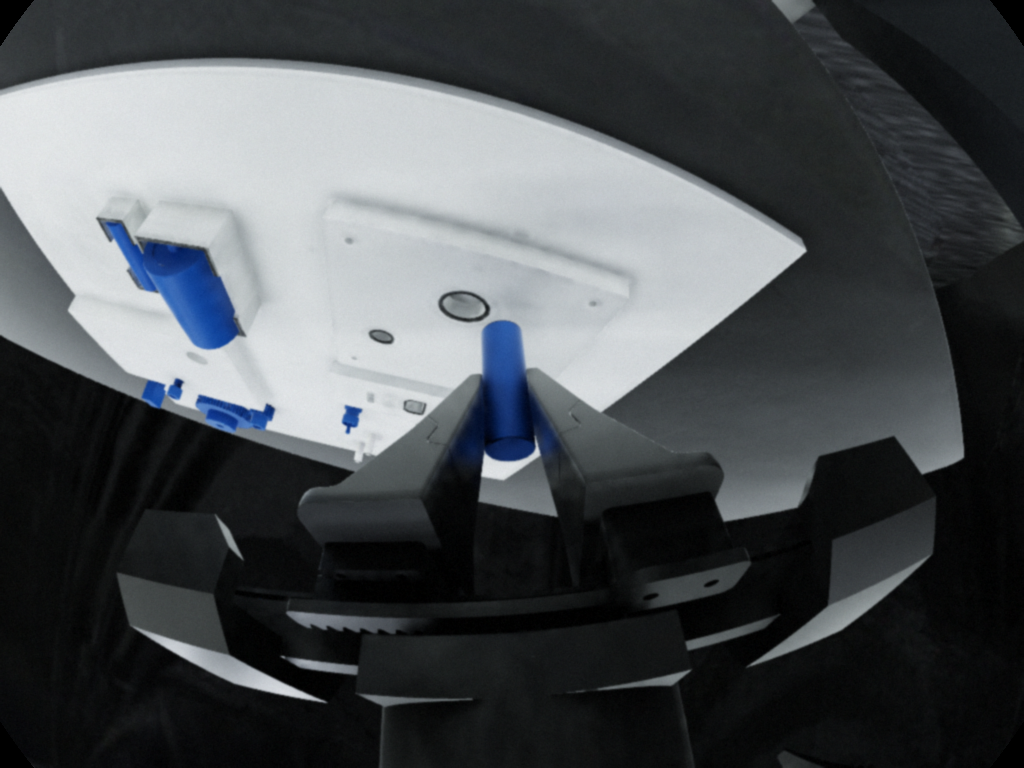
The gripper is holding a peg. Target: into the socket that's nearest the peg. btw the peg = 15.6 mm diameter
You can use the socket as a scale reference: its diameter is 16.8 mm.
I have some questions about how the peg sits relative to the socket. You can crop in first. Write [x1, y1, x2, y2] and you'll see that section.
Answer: [340, 250, 590, 500]
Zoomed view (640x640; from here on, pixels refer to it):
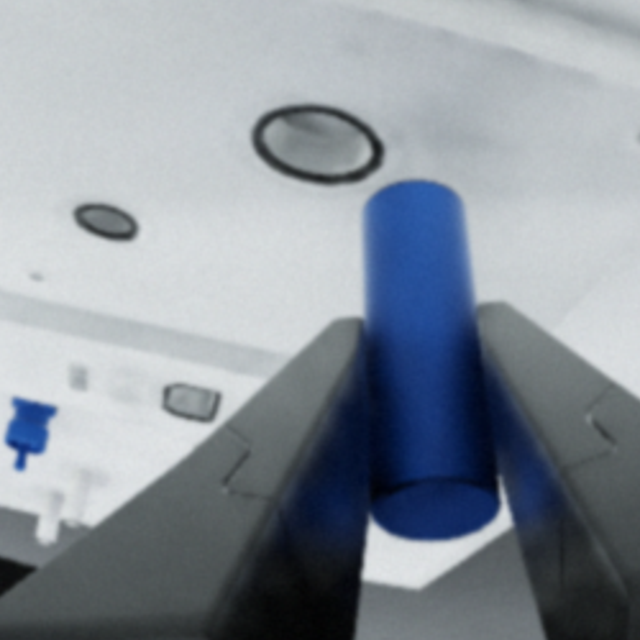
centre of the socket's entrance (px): (317, 146)
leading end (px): (413, 215)
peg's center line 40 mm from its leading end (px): (431, 449)
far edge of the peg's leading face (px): (407, 251)
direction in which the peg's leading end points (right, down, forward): [-0.07, -0.79, 0.61]
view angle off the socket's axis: 55°
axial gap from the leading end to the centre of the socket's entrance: 10.9 mm
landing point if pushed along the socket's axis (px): (421, 156)
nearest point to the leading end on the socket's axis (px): (305, 205)

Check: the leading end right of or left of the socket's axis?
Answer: right

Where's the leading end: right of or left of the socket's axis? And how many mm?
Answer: right, 15.9 mm

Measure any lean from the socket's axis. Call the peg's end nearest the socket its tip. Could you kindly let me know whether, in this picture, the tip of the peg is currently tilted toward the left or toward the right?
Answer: The tip is tilted toward the left.

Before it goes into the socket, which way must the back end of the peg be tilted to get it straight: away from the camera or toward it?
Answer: The back end must be tilted 13° away from the camera.

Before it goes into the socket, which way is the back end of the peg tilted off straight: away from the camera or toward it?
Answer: The back end is tilted 13° toward the camera.
